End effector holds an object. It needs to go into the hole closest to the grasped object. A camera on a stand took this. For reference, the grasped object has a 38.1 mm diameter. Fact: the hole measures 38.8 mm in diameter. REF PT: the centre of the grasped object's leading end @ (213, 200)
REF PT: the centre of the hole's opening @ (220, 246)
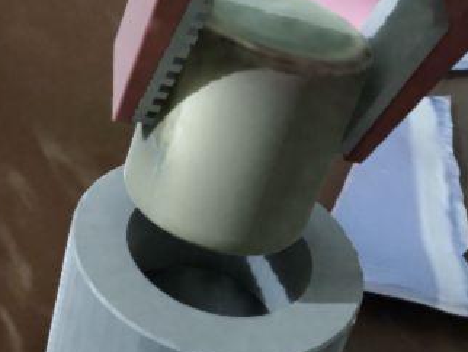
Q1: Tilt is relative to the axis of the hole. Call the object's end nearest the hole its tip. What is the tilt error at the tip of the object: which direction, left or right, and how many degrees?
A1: Left, 3°
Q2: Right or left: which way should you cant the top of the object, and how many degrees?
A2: Left, 3 degrees
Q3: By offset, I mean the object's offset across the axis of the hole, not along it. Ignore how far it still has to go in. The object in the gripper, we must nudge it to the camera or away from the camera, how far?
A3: To the camera, 2.9 mm.
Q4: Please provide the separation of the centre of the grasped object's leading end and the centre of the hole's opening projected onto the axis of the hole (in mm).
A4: 8.6
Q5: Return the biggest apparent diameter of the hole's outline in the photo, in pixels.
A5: 191
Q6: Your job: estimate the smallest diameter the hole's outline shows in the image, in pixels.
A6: 125
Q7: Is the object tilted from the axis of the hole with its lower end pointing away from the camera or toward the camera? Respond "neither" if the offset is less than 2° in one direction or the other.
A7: toward
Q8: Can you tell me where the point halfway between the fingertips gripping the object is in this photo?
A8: (240, 101)
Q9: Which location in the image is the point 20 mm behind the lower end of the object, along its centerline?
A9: (243, 115)
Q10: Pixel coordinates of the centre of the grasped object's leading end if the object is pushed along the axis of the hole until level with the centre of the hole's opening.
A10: (204, 231)
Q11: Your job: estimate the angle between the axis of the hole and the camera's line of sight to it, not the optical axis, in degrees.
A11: 50
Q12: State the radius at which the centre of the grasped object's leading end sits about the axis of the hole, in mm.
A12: 4.9
